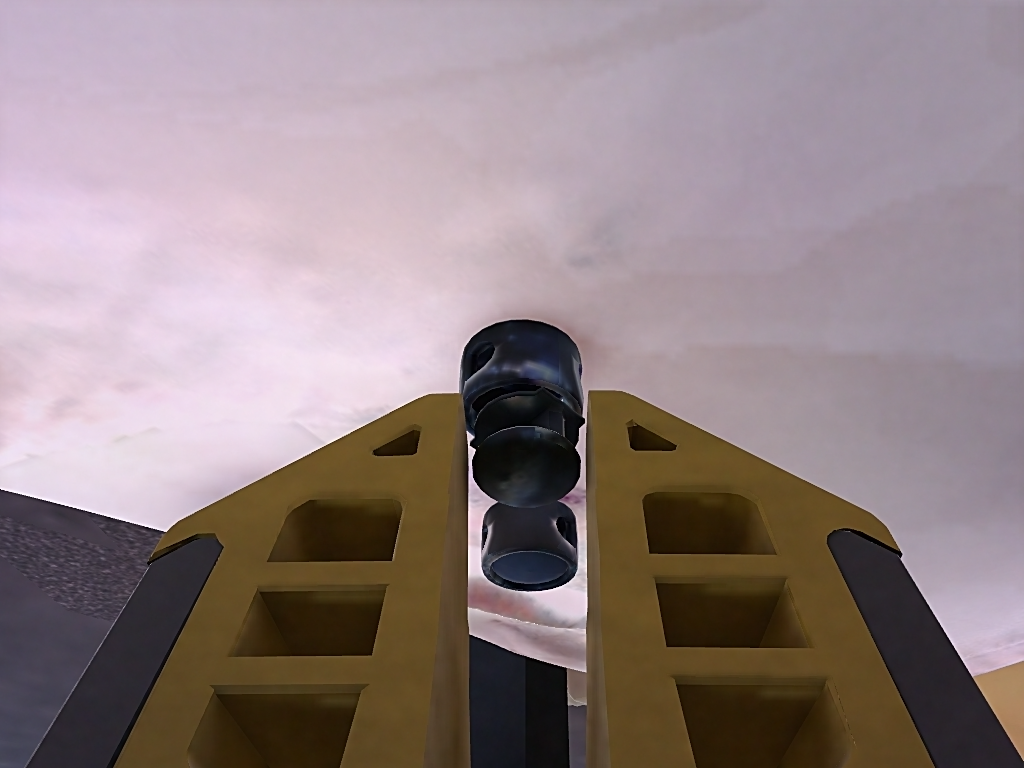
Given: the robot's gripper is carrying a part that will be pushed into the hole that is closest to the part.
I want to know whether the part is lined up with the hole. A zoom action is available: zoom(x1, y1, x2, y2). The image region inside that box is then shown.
zoom(400, 310, 620, 530)
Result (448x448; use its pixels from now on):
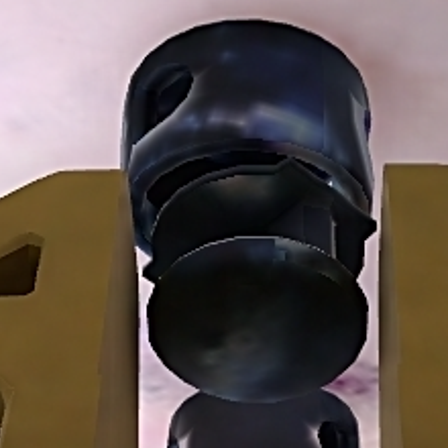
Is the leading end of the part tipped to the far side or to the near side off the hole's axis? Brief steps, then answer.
If it were straight, the part would be seen about 54° from end-on
It's seen about 44° from end-on
Its back end leans 54 - 44 = 10° to the near side, so its leading end points to the far side
Answer: far side
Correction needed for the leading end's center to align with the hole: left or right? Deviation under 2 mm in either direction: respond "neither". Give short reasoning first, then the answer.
Leading end at [258, 242], hole at [246, 218]
Gap along the axis ≈ 3.5 mm
Pushed straight in, it lands at [258, 197]
Its miss has a component of 11.7 px right
Scale that way ≈ 15.77 px/mm
Offset = 11.7 / 15.77 = 0.7 mm
Answer: neither
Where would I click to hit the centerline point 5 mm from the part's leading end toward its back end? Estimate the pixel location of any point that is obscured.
[257, 300]
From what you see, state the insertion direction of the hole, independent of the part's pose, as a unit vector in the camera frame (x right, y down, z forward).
[0.01, -0.78, 0.63]
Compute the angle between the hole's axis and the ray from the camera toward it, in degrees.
53°
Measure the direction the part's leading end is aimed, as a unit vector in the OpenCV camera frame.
[0.02, -0.66, 0.75]
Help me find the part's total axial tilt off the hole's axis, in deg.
10°
